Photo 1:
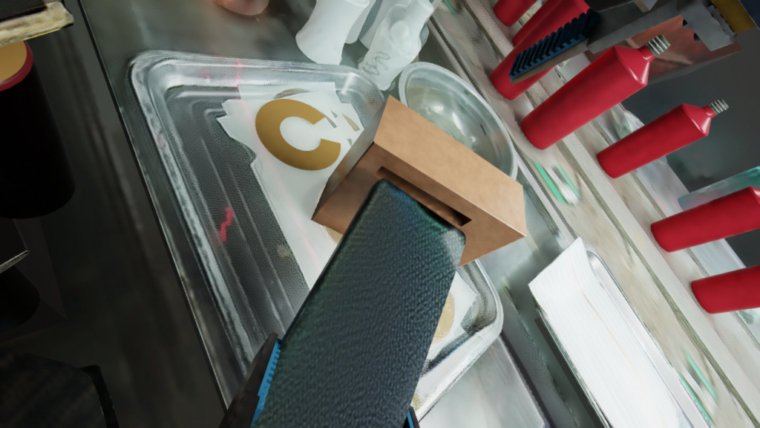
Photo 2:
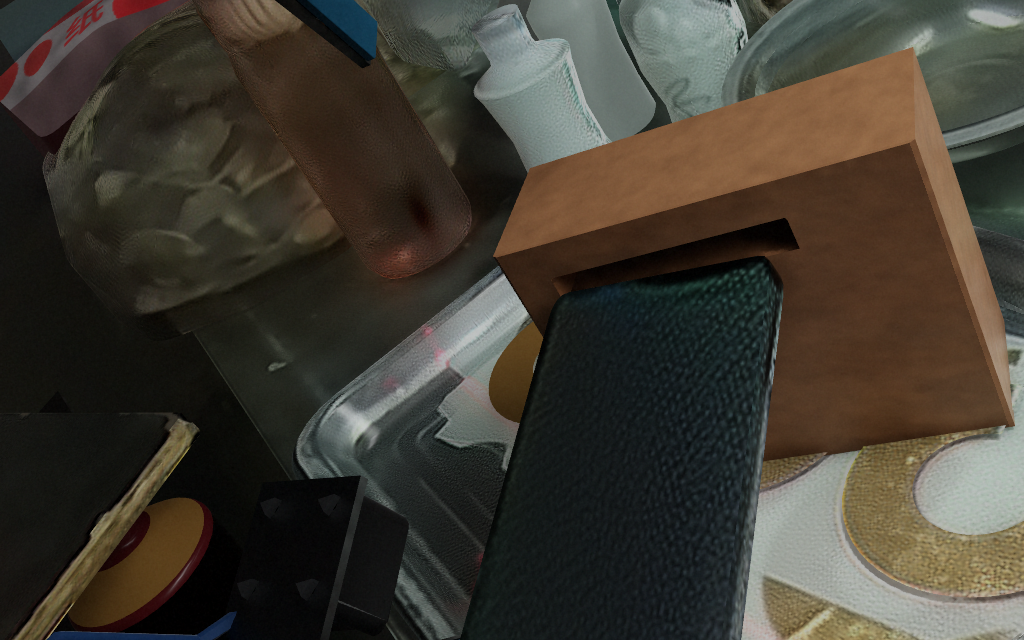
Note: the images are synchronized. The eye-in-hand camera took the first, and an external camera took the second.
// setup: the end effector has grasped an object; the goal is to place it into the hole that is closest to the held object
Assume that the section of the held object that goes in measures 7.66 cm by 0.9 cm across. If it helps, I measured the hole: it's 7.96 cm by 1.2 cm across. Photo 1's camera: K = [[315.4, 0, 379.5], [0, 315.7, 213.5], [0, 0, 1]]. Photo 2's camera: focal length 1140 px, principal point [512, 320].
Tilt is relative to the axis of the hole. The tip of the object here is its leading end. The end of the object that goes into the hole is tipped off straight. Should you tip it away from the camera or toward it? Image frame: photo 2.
away
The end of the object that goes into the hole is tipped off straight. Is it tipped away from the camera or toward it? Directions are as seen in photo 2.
toward
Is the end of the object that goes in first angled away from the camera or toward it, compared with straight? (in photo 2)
toward
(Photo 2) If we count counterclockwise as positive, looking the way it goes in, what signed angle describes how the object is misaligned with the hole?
3°
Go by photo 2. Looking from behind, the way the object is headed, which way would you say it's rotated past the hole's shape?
Counterclockwise.
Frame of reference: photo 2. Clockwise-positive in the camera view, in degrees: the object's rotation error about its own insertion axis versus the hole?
-3°
